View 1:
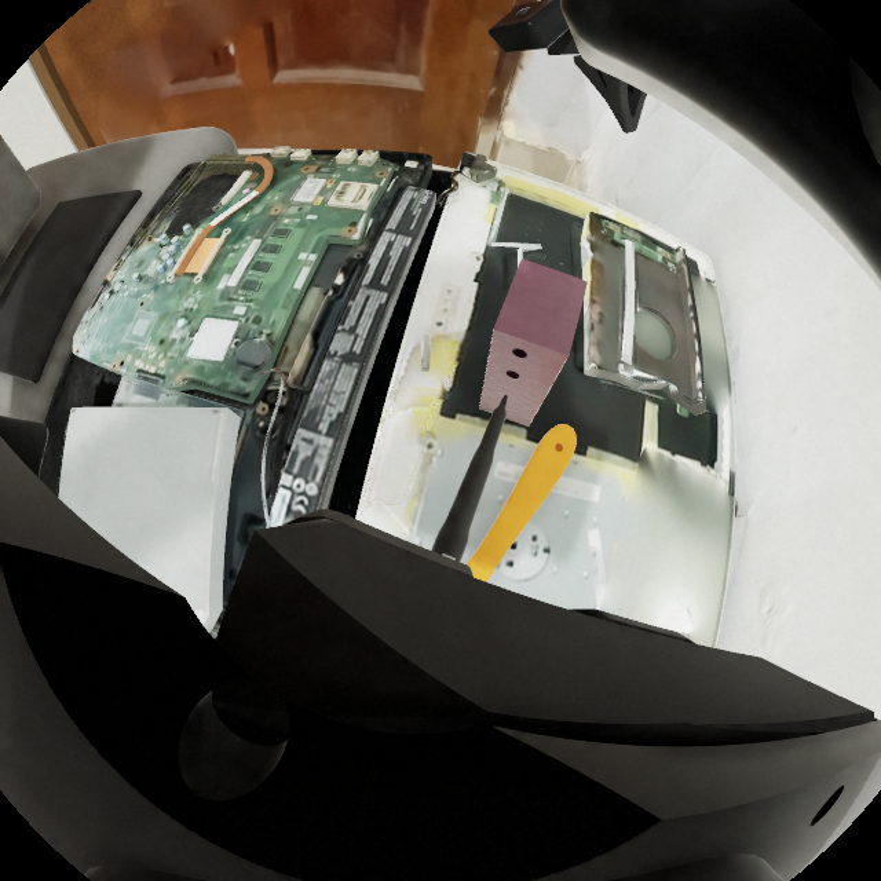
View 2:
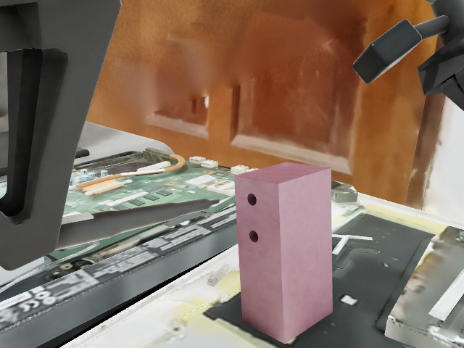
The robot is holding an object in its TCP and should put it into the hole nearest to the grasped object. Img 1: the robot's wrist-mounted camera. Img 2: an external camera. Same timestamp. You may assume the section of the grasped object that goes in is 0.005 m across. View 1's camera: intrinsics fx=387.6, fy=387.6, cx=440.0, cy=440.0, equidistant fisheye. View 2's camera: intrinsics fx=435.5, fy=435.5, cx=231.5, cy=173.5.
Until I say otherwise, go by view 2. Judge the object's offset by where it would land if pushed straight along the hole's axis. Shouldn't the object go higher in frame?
No

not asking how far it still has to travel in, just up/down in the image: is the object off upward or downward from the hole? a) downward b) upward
b

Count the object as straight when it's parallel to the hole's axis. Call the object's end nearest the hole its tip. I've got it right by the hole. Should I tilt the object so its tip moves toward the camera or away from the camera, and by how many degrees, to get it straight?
Tip toward the camera, 2°

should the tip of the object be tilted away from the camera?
no

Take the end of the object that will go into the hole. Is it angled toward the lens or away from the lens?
Away from the lens

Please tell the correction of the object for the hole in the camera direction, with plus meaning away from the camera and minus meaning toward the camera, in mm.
+1.9 mm

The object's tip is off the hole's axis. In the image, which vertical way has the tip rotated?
Down
